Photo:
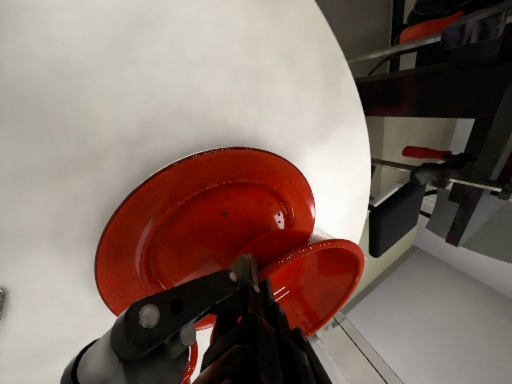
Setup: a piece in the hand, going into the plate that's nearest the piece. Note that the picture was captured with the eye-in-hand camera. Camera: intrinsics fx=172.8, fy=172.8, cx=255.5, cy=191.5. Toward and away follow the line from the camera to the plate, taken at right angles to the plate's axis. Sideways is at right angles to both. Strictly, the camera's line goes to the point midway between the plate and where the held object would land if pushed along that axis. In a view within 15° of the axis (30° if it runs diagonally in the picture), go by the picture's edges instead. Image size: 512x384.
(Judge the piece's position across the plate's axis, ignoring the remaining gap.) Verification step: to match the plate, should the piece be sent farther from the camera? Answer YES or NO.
NO
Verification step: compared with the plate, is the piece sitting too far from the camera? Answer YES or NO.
YES
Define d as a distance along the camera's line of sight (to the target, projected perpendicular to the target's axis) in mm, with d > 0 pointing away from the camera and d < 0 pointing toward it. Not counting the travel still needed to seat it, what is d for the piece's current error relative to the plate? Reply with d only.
15.6
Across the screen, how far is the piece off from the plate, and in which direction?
23.5 mm to the right
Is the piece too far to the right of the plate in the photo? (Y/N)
Y
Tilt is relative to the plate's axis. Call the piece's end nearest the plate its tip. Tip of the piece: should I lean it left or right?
Left.
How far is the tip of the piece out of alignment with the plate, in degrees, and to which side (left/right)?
4 degrees, right
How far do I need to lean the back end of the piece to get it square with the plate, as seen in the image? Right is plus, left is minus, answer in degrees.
4°
